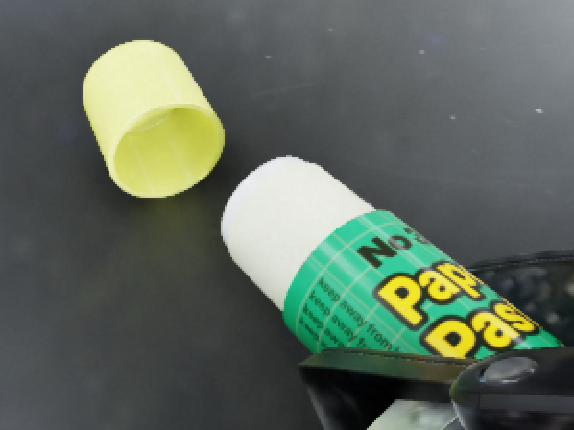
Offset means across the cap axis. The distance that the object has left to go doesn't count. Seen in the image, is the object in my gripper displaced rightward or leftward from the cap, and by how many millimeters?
Rightward, 14.3 mm

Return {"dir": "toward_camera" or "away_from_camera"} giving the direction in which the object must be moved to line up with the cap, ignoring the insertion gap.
{"dir": "away_from_camera"}

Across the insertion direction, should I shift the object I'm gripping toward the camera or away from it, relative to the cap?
I should shift it away from the camera.

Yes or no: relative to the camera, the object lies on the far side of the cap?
No

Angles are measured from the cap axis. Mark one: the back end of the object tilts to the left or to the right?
right
